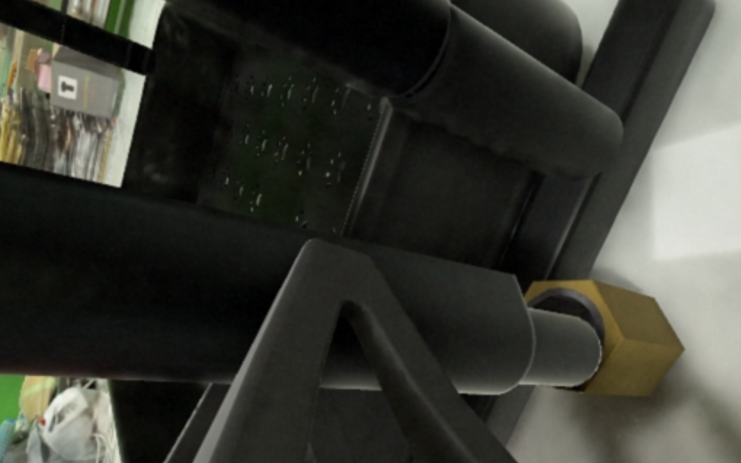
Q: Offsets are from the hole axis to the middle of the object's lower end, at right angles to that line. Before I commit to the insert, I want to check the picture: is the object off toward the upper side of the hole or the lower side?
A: It's off toward the lower side in the picture.
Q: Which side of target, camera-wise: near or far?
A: Near.
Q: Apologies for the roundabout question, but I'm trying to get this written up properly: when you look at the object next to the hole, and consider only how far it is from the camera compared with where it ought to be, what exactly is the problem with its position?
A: It's too close to the camera
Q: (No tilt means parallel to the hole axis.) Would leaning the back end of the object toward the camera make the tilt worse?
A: No
